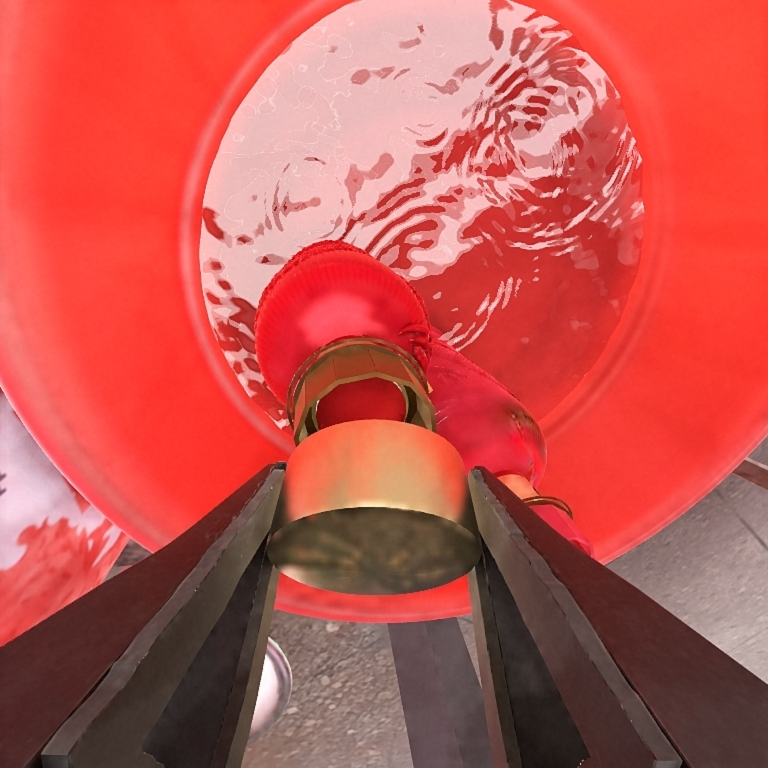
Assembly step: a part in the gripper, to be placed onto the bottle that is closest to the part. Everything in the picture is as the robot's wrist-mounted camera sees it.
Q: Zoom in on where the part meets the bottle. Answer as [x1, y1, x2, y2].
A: [220, 270, 540, 590]
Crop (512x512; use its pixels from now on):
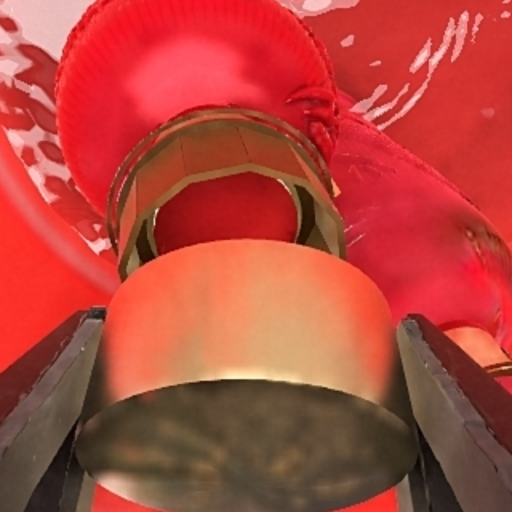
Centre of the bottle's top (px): (238, 269)
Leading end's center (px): (249, 330)
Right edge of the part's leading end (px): (391, 320)
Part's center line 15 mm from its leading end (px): (248, 416)
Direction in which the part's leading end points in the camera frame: [0.00, -0.68, 0.73]
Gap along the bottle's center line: 1.03 cm
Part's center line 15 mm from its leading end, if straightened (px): (266, 397)
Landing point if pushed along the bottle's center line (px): (241, 293)

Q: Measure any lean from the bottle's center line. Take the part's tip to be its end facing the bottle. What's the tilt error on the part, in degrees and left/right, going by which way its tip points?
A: 12.7° right

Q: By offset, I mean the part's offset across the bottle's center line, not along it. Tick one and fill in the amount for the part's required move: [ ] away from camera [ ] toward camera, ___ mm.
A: Toward camera, 5.3 mm

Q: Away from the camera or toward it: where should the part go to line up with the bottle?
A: Toward it

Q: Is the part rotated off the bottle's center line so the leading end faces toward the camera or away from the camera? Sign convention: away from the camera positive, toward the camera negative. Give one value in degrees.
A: -14.8

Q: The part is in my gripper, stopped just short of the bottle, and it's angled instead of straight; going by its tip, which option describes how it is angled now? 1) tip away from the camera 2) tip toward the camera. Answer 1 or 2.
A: 2
